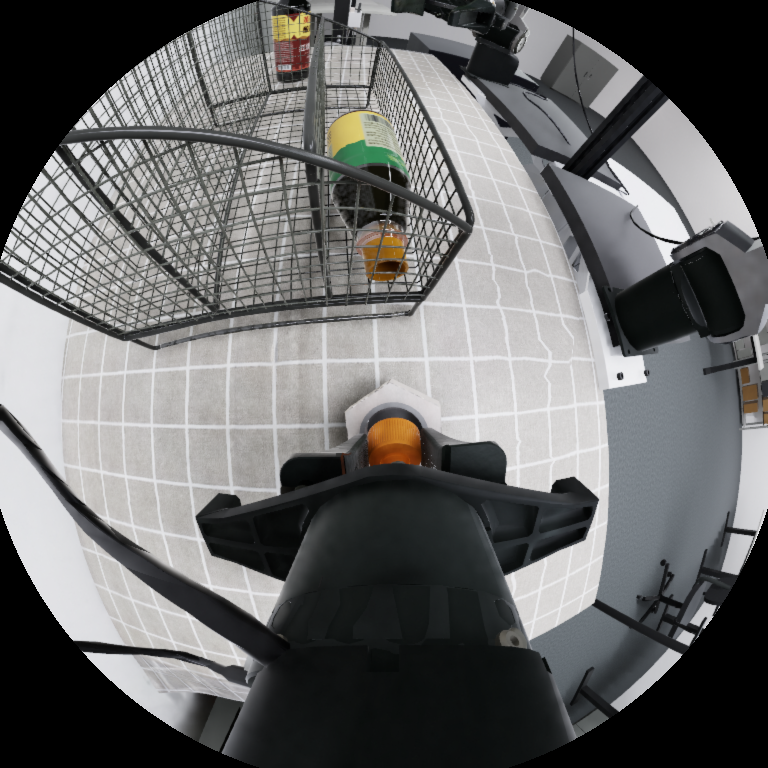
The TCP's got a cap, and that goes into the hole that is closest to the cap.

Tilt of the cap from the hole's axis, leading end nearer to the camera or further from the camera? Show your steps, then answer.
Leading end at [393, 437]
10 mm back along its center line: [394, 449]
If it were straight, that would be at [392, 443]
The difference has a component of 5.8 px further from the camera
At about 1.61 px/mm, that's 5.8 / 1.61 = 3.6 mm
Its back end leans asin(3.6 / 10) = 21° that way, so its leading end points nearer to the camera
So: Nearer
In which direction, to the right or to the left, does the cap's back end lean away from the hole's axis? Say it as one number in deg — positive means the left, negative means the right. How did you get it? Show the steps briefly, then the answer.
Leading end at [393, 437]
10 mm back along its center line: [394, 449]
If it were straight, that would be at [392, 443]
The difference has a component of 3.6 px to the right
At about 1.75 px/mm, that's 3.6 / 1.75 = 2.1 mm
Its back end leans asin(2.1 / 10) = 12° that way, so its leading end points to the left
So: -12
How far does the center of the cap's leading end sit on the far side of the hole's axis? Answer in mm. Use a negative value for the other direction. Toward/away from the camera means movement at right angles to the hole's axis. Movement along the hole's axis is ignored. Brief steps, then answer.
Leading end at [393, 437], hole at [393, 436]
Gap along the axis ≈ 7.2 mm
Pushed straight in, it lands at [394, 433]
Its miss has a component of 2.7 px nearer to the camera
Scale that way ≈ 1.49 px/mm
Offset = 2.7 / 1.49 = 1.8 mm
So: -1.8
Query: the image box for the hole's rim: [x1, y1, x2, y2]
[364, 407, 423, 463]
